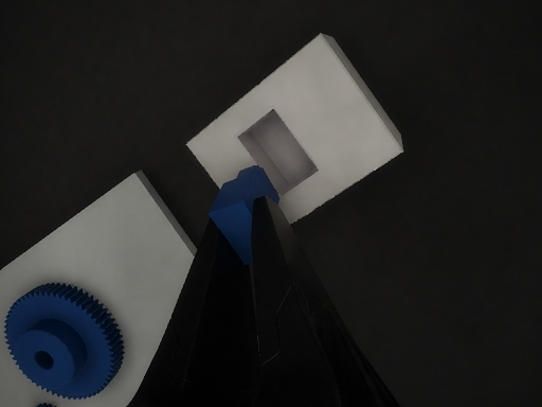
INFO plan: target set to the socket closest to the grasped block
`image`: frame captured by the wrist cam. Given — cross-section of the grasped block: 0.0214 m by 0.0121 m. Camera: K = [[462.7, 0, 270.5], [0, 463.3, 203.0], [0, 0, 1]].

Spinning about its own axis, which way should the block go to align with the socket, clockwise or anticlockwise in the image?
It should go anticlockwise.

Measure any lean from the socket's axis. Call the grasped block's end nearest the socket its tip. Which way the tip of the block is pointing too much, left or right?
It points too much to the left.

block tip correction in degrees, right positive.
2

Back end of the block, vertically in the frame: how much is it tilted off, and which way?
17°, down

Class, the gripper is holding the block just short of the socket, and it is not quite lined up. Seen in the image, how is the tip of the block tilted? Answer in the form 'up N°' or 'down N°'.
up 17°

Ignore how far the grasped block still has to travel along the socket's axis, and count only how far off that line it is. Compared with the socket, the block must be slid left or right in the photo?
Right

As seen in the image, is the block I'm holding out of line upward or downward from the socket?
downward

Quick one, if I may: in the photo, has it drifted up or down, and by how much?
Down, 11 mm

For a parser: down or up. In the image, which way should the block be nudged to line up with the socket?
up
